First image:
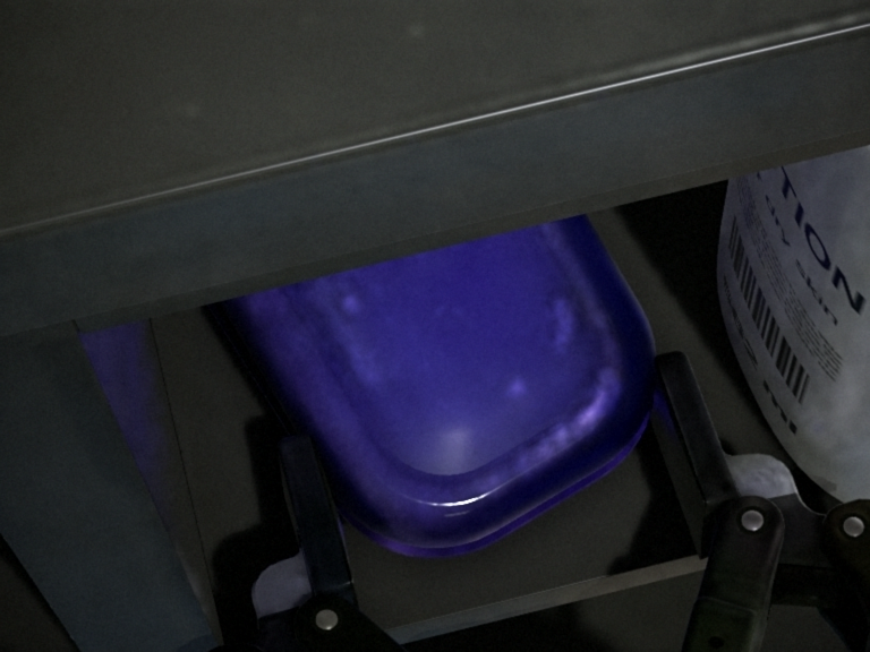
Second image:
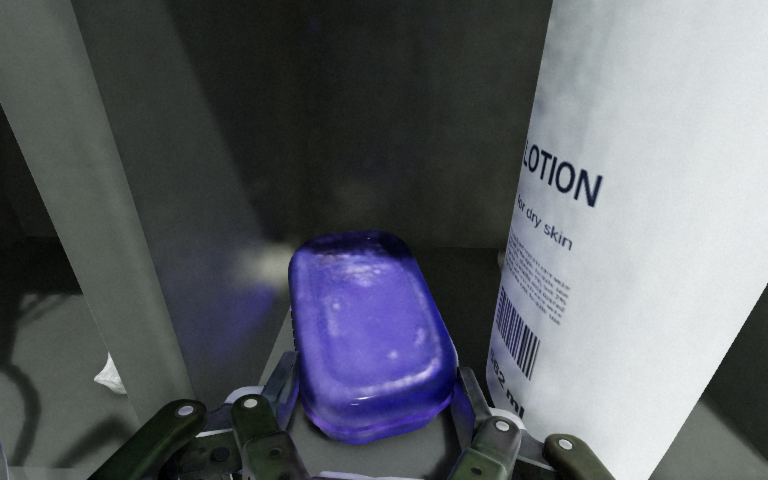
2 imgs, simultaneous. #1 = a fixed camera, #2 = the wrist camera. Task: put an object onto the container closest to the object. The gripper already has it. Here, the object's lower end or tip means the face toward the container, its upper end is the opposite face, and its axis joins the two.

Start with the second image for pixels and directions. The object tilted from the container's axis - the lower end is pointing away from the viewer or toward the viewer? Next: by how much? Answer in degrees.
15° away
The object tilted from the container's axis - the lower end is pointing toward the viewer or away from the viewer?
away
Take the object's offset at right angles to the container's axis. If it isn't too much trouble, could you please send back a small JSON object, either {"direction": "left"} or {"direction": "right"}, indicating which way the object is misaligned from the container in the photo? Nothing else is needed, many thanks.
{"direction": "right"}
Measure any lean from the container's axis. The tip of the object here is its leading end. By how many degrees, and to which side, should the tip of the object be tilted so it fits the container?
3° to the right
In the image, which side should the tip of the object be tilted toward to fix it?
Right
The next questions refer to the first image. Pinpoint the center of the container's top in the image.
(405, 286)
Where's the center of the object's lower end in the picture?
(407, 264)
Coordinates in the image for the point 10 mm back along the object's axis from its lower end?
(412, 260)
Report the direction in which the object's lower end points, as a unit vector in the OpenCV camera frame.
[-0.11, 0.06, 0.99]
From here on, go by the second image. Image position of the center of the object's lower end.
(365, 311)
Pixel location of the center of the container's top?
(364, 333)
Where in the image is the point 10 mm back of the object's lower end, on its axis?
(366, 299)
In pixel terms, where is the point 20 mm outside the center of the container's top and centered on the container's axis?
(363, 303)
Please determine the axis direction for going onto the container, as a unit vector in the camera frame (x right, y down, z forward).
[-0.01, 0.88, 0.47]
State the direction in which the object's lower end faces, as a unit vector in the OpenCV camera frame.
[-0.07, 0.73, 0.68]
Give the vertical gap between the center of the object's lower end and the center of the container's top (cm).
1.5
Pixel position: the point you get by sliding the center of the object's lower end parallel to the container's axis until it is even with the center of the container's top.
(365, 334)
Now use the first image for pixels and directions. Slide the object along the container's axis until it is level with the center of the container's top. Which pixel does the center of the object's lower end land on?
(409, 287)
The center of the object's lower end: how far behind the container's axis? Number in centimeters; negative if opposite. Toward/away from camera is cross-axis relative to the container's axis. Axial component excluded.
0.0
